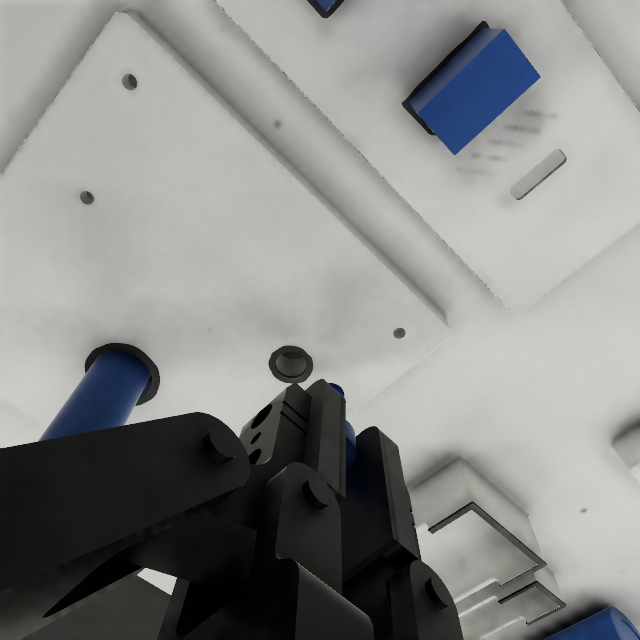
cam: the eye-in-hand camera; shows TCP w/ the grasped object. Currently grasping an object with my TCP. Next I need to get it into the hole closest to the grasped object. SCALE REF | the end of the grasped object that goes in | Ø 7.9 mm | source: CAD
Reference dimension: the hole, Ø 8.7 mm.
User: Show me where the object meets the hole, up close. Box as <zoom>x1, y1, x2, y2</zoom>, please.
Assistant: <zoom>250, 280, 440, 470</zoom>
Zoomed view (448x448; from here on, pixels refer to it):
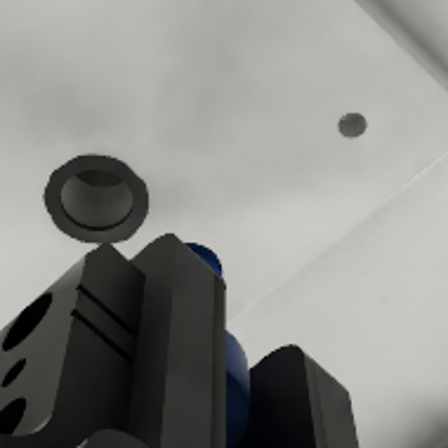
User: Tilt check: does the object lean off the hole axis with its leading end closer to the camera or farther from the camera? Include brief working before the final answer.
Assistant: If it were straight, the object would be seen about 36° from end-on
It's seen about 29° from end-on
Its back end leans 36 - 29 = 7° closer to the camera, so its leading end points farther from the camera
Final answer: farther
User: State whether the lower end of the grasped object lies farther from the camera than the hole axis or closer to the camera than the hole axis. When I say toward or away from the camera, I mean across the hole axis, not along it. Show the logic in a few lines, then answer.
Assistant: Leading end at (188, 270), hole at (96, 200)
Gap along the axis ≈ 10.6 mm
Pushed straight in, it lands at (188, 218)
Its miss has a component of 11.3 px farther from the camera
Scale that way ≈ 6.93 px/mm
Offset = 11.3 / 6.93 = 1.6 mm
Final answer: farther
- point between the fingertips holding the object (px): (182, 404)
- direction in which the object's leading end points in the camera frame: [0.02, -0.37, 0.93]
